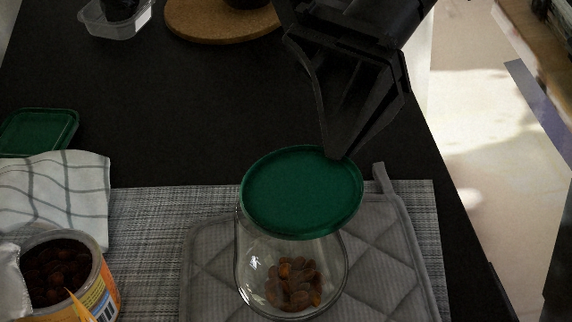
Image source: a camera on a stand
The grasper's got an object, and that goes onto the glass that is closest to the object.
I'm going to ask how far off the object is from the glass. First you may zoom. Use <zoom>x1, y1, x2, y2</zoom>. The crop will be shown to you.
<zoom>210, 112, 420, 322</zoom>
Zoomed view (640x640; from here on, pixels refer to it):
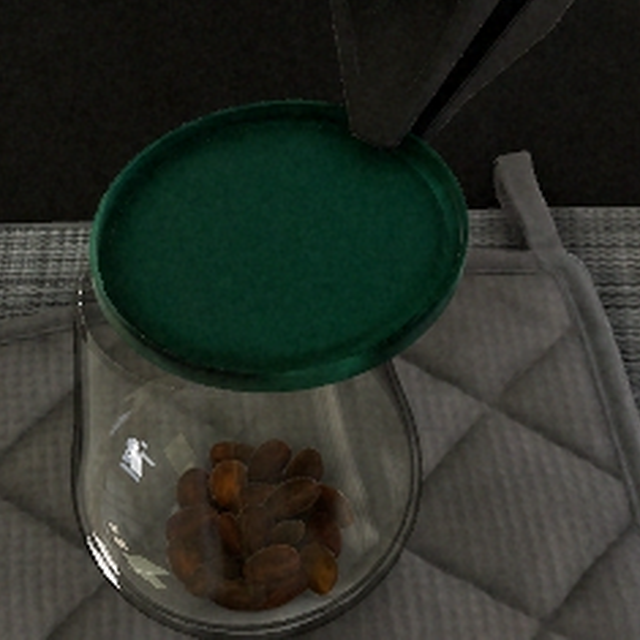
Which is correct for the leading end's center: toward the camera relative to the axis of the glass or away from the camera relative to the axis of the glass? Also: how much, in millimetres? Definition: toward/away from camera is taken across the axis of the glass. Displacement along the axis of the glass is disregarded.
5.0 mm away
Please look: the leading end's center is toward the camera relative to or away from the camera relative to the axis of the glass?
Away
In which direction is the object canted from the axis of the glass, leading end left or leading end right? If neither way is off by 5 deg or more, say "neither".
neither
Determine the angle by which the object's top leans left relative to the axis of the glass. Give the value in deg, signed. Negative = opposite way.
1
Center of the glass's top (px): (217, 280)
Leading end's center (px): (277, 246)
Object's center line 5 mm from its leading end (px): (275, 231)
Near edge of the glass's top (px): (230, 395)
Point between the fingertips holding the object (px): (373, 151)
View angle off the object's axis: 45 deg
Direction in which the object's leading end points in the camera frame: [0.11, 0.73, 0.67]
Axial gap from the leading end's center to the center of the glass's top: 4.0 mm
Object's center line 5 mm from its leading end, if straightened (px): (275, 231)
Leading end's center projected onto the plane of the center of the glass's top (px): (278, 257)
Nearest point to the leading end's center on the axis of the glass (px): (216, 269)
